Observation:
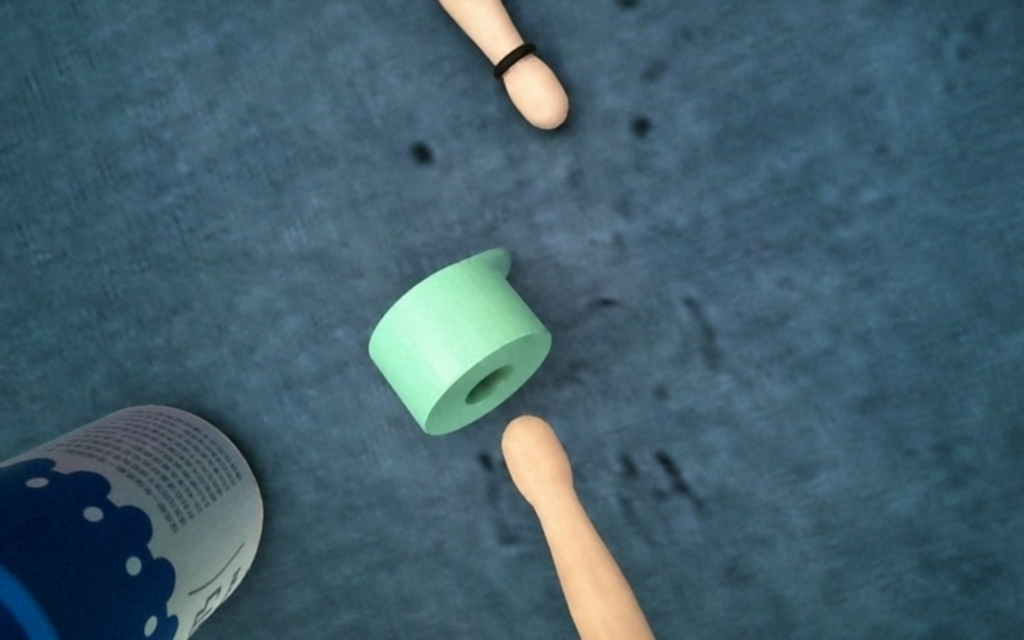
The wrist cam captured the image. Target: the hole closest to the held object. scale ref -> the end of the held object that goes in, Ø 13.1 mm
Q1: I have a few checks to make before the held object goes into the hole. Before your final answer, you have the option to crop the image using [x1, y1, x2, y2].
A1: [370, 310, 700, 640]
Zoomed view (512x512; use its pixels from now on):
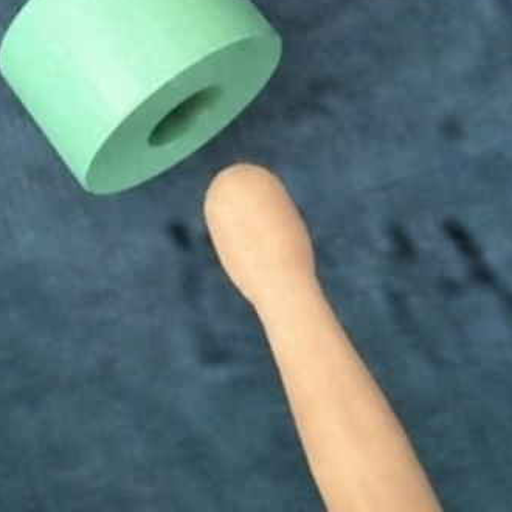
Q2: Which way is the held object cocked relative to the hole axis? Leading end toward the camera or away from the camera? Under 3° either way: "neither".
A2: toward
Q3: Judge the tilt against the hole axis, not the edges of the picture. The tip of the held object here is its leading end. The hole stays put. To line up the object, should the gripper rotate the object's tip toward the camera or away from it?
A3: Rotate the tip 9° away from the camera.
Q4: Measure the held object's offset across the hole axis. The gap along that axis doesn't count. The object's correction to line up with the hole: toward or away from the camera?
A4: Away
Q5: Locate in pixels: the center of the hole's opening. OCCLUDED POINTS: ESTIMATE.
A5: [185, 116]
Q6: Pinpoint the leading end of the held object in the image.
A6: [229, 168]
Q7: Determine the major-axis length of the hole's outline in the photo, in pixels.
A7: 94 px
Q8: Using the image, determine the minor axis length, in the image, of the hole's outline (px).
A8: 28 px
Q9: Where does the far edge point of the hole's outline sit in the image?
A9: [194, 126]
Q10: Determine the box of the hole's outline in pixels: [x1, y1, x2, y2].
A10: [147, 85, 223, 146]
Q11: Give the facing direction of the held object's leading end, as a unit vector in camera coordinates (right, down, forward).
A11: [-0.41, -0.89, 0.20]
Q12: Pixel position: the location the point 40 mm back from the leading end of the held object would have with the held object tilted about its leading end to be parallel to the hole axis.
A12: [404, 395]
